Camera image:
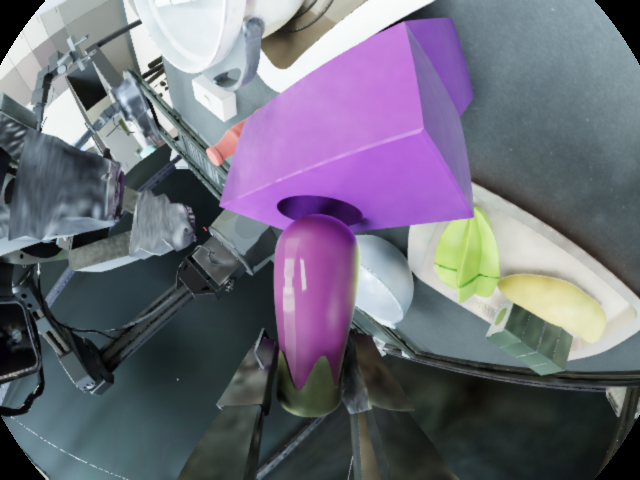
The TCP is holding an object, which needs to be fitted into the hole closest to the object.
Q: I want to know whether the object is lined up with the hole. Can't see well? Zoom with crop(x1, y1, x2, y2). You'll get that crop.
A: crop(110, 140, 420, 450)
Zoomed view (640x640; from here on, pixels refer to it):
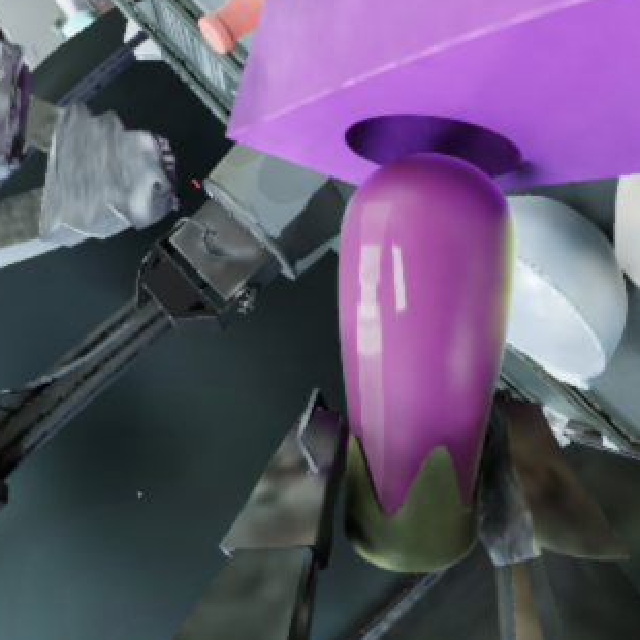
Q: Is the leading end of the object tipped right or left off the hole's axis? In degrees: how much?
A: 3.9 degrees left
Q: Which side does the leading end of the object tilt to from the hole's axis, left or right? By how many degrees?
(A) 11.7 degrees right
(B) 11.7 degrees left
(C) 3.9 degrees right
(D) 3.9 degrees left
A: D
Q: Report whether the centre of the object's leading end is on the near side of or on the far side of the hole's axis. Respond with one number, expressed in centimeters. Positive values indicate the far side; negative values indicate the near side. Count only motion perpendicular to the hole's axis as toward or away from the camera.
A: -0.4
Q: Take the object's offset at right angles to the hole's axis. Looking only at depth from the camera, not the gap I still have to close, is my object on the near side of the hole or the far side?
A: It's on the near side.
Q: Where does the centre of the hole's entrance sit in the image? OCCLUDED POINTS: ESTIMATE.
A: (432, 151)
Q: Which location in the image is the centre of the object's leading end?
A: (433, 158)
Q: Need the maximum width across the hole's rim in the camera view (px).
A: 179
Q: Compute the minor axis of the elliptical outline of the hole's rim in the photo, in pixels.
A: 61
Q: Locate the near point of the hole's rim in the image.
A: (437, 116)
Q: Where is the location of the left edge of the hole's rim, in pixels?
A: (344, 140)
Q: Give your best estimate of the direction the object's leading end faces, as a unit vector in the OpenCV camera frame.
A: [0.06, -0.97, 0.24]
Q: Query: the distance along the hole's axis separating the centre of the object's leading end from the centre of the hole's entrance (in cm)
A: 0.3
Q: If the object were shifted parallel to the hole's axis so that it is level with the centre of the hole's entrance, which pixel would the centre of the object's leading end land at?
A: (435, 144)
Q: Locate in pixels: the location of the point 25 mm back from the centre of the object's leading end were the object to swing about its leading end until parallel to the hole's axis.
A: (415, 294)
